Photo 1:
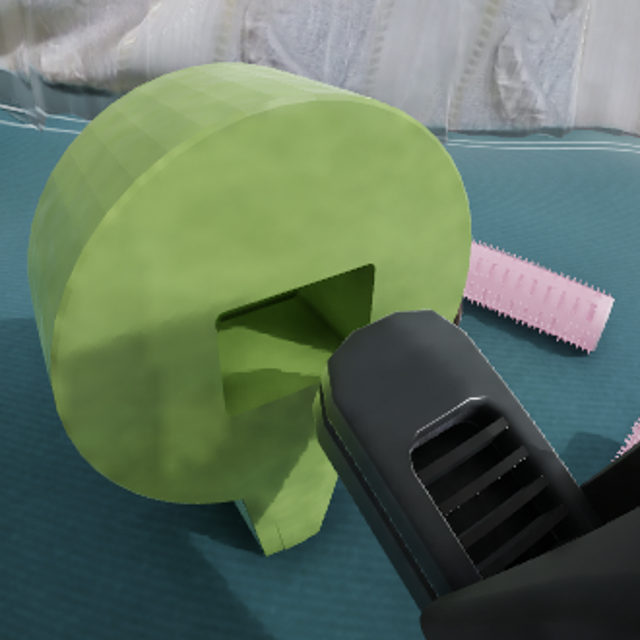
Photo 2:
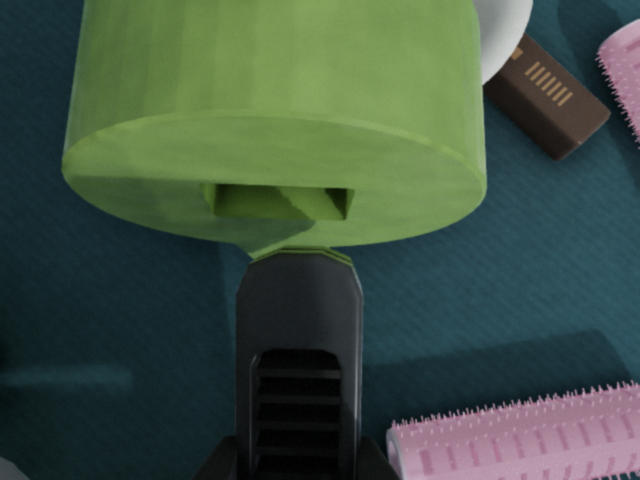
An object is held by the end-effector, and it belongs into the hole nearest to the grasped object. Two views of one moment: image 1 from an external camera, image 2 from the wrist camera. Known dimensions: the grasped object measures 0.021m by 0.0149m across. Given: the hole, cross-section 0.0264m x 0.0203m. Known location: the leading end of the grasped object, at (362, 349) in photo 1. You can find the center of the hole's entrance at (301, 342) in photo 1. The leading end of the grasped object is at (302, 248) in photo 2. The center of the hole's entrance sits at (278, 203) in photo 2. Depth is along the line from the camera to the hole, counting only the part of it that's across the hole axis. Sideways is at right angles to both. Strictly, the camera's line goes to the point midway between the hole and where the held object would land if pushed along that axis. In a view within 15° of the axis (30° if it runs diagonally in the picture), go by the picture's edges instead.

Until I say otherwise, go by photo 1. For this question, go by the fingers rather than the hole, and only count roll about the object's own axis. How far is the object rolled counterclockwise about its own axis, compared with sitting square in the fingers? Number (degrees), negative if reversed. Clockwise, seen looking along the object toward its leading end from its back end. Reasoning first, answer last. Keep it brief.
Across its leading end, its midline runs from (319, 369) to (402, 329)
Square in the fingers, that would run from (320, 368) to (401, 331)
So it's rolled about 3° counterclockwise
=> 3

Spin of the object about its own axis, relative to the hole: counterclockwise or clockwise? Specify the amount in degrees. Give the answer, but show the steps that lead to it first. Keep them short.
Across its leading end, its midline runs from (319, 369) to (402, 329)
Matched to the hole, that would run from (320, 367) to (401, 331)
So it's rolled about 4° counterclockwise
=> 4° counterclockwise

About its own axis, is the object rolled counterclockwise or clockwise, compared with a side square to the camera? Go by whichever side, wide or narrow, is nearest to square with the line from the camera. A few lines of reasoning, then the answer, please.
Across its leading end, its midline runs from (319, 369) to (402, 329)
Square to the camera, that would run from (321, 378) to (404, 318)
So it's rolled about 28° clockwise
=> clockwise

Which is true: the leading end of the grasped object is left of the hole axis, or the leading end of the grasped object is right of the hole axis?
right

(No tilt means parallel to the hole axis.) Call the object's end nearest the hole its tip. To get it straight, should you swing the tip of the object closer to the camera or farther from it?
farther

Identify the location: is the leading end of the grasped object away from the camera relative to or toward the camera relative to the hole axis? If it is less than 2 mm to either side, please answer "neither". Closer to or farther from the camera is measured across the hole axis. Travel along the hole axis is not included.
neither
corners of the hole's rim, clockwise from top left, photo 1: (214, 315), (376, 261), (365, 362), (226, 419)
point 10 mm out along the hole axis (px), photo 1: (337, 382)
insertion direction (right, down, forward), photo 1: [-0.41, -0.49, 0.77]
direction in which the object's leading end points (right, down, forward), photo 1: [-0.43, -0.72, 0.55]
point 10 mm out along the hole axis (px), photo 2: (276, 256)
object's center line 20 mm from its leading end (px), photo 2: (301, 361)
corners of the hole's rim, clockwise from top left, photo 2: (197, 182), (356, 188), (345, 220), (214, 216)
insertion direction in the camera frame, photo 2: [0.03, -0.97, 0.23]
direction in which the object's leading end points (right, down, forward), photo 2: [0.02, -1.00, -0.08]
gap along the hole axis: 9.1 mm
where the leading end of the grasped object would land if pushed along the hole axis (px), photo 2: (304, 199)
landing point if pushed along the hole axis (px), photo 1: (327, 314)

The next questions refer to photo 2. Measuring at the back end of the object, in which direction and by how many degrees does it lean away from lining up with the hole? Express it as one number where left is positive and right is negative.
-2°

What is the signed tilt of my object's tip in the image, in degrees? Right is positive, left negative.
-2°

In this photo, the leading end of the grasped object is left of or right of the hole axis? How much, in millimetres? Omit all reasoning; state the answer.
4.5 mm right
